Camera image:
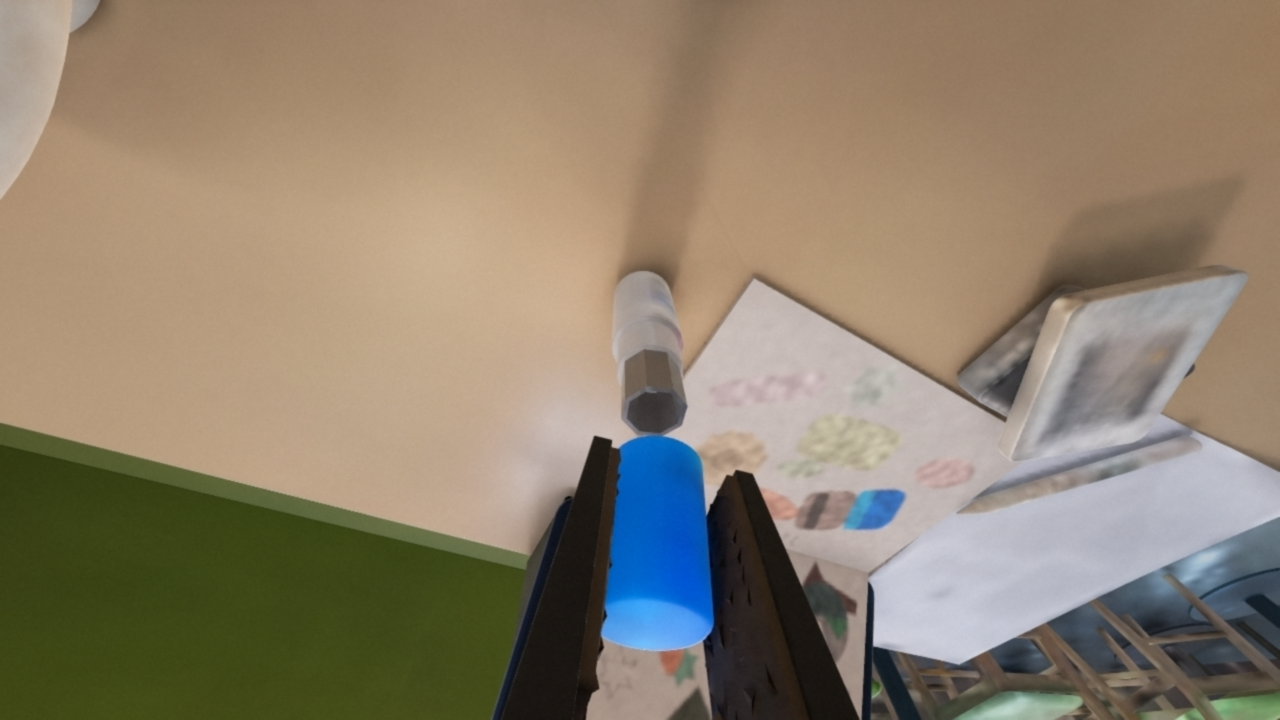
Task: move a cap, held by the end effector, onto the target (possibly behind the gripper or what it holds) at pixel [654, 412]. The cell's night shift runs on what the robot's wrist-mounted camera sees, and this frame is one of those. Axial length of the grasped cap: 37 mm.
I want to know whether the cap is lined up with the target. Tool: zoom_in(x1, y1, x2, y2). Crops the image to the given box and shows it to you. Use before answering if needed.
zoom_in(540, 310, 900, 670)
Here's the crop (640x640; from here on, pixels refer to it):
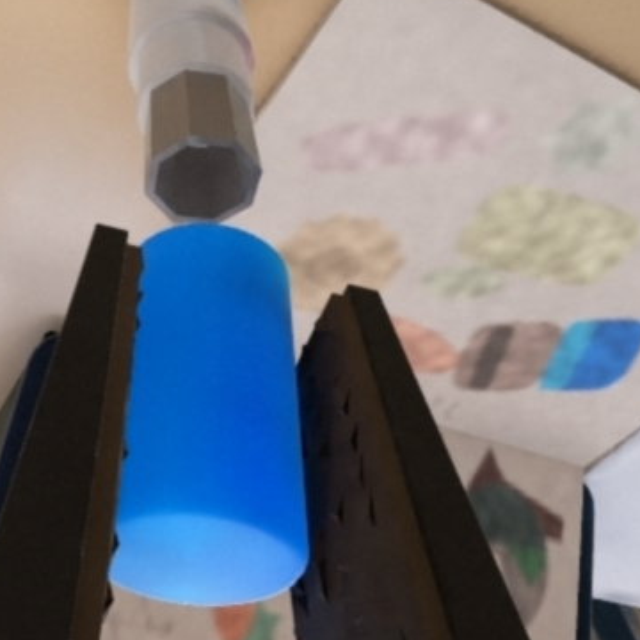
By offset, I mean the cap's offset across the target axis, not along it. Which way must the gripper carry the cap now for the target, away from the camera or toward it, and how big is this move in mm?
Toward the camera, 7.3 mm.
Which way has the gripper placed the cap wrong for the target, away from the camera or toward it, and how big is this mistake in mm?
Away from the camera, 7.3 mm.
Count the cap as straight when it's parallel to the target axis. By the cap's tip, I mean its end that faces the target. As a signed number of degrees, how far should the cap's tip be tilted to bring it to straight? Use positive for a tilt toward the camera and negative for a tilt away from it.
-2°
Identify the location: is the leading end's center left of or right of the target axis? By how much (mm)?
left, 0.8 mm
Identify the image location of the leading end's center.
(207,279)
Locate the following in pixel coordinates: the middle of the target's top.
(203,182)
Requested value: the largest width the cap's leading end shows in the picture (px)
163 px
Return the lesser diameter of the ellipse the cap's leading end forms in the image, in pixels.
107 px
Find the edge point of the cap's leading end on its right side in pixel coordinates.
(289,279)
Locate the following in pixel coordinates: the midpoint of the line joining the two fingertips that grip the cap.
(210,339)
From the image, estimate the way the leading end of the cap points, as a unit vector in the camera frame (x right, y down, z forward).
[0.07, -0.57, 0.82]
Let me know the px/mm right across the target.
6.3
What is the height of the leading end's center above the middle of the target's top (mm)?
13.3 mm
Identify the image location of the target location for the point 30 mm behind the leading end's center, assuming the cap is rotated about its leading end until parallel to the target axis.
(226,486)
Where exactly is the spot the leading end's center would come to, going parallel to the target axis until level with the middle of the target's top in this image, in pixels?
(201,217)
